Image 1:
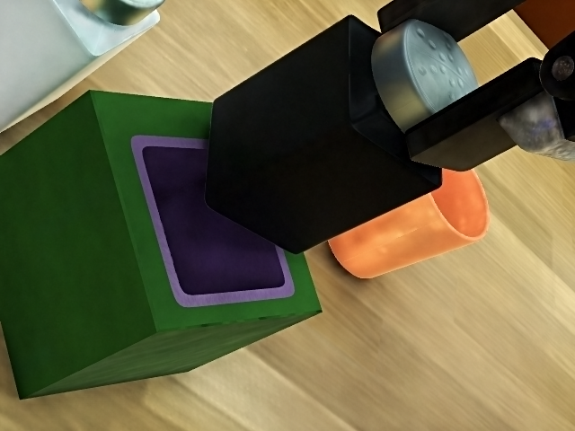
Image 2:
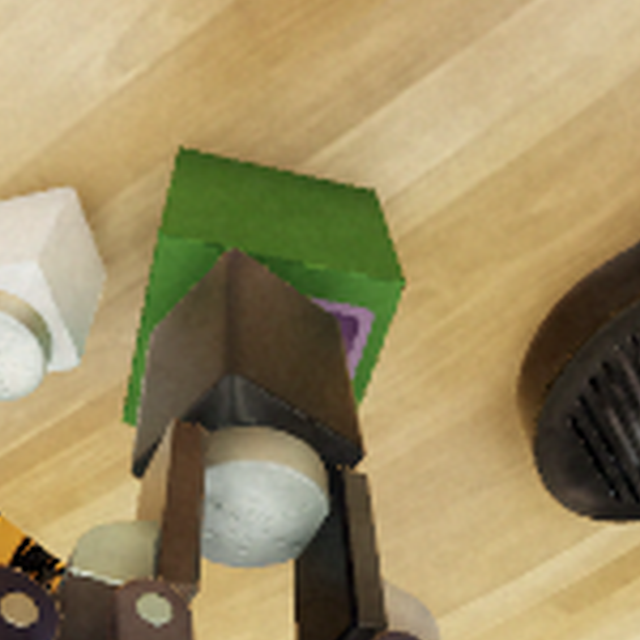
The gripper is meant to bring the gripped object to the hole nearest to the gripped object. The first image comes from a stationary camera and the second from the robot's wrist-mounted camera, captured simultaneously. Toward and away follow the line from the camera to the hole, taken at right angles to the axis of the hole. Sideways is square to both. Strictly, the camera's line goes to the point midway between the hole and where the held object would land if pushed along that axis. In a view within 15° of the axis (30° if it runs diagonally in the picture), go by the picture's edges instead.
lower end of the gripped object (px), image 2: (244, 328)

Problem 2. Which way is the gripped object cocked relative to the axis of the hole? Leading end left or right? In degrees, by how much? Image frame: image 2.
left, 1°

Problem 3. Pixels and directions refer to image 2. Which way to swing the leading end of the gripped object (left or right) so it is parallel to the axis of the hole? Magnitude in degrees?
right, 1°
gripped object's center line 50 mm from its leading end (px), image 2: (247, 465)
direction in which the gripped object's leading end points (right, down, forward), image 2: [-0.09, -0.33, 0.94]
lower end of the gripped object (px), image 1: (253, 178)
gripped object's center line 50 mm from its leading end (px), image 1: (395, 101)
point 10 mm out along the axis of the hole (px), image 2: (269, 387)
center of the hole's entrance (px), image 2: (268, 364)
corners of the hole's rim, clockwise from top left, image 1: (139, 145), (245, 151), (287, 286), (182, 296)
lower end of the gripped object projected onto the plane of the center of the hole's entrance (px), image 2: (244, 317)

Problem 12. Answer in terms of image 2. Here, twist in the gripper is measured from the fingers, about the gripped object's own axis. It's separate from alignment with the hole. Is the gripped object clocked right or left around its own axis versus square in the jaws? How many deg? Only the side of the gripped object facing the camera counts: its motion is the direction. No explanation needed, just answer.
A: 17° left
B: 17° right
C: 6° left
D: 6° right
B
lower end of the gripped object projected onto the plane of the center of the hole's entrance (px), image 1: (240, 186)
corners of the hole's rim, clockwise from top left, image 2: (208, 287), (362, 317), (322, 431), (179, 407)
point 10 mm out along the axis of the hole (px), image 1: (242, 204)
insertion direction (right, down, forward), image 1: [-0.71, 0.38, 0.60]

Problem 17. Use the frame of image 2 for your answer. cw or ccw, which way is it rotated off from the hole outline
cw

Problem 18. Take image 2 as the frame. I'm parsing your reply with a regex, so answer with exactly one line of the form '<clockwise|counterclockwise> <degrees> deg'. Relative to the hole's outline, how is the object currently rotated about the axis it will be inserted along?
clockwise 26 deg
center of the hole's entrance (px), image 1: (216, 218)

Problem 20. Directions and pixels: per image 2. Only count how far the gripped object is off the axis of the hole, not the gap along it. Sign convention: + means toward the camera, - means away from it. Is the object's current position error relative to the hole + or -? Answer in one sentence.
The error is +.

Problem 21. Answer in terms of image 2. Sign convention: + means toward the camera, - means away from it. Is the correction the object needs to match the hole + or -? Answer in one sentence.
The correction is -.

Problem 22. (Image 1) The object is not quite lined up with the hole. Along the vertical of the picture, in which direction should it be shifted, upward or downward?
Downward

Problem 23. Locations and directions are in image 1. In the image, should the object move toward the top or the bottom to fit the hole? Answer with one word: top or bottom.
bottom
